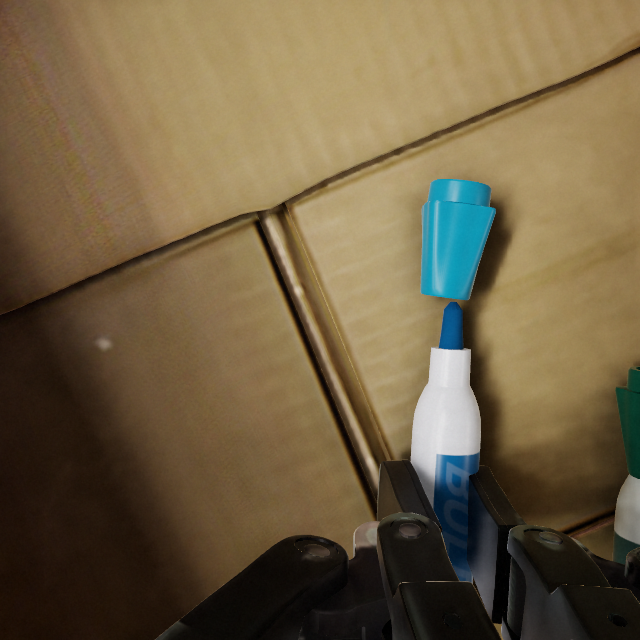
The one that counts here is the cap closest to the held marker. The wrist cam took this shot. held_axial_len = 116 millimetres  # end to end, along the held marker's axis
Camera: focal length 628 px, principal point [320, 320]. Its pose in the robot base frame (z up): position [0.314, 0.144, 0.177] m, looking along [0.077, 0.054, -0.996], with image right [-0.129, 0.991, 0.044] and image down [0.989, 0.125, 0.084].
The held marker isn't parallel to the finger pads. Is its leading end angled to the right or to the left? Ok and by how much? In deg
2° right
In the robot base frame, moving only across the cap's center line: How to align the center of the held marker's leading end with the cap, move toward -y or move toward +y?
-y
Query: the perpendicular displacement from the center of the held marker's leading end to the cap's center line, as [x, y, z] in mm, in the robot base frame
[0.0, -2.7, 0.9]
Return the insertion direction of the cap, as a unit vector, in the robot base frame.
[-1.00, 0.00, 0.00]
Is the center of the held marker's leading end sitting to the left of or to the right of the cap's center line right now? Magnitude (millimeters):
2.4 mm right
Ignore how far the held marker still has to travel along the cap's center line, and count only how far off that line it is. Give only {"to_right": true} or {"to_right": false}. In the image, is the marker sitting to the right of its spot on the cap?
{"to_right": true}
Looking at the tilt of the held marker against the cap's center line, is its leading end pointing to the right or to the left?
Left
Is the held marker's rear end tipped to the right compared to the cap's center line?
Yes
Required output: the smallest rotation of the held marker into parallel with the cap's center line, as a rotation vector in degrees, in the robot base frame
[0, 2, -5]
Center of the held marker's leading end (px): [453, 301]
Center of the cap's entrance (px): [444, 297]
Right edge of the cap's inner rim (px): [466, 300]
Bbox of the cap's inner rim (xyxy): [422, 294, 466, 300]
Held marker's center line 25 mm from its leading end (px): [448, 398]
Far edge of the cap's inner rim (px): [444, 296]
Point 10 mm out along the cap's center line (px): [438, 335]
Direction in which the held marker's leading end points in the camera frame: [0.05, -1.00, -0.05]
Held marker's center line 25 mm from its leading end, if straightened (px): [439, 397]
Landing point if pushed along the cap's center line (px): [454, 298]
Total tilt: 5°
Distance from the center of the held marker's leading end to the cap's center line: 2.8 mm
